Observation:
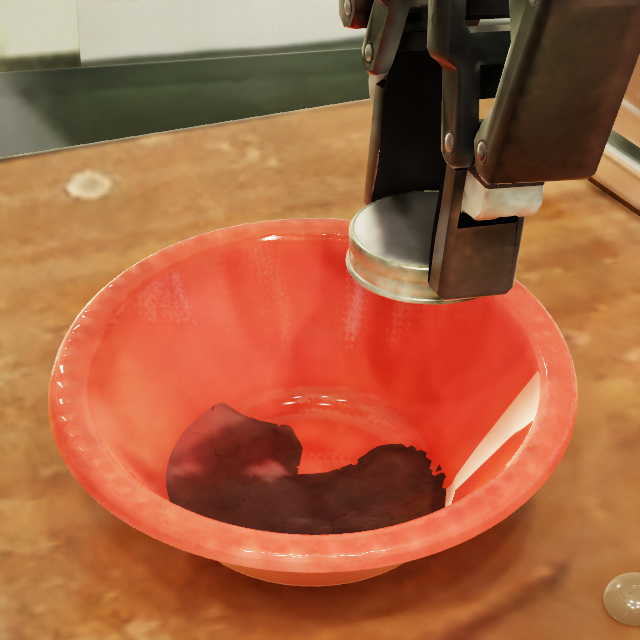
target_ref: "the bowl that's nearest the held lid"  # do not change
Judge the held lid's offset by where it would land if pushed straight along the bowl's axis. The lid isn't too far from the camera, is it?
No, it isn't.
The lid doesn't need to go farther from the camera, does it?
Yes, it does.
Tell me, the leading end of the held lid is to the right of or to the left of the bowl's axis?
Right
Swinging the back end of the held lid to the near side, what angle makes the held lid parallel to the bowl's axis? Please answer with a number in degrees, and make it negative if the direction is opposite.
9
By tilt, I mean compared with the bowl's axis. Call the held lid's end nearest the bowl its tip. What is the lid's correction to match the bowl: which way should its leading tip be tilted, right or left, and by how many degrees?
Left, 2 degrees
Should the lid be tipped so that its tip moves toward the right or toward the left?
Its tip should move toward the left.
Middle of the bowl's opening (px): [311, 369]
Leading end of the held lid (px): [430, 262]
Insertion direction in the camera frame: [-0.01, 0.76, 0.65]
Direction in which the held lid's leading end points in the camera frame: [0.01, 0.85, 0.52]
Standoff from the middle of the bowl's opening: 41 mm
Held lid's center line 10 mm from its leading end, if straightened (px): [432, 233]
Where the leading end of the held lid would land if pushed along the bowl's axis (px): [423, 377]
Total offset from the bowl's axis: 31 mm
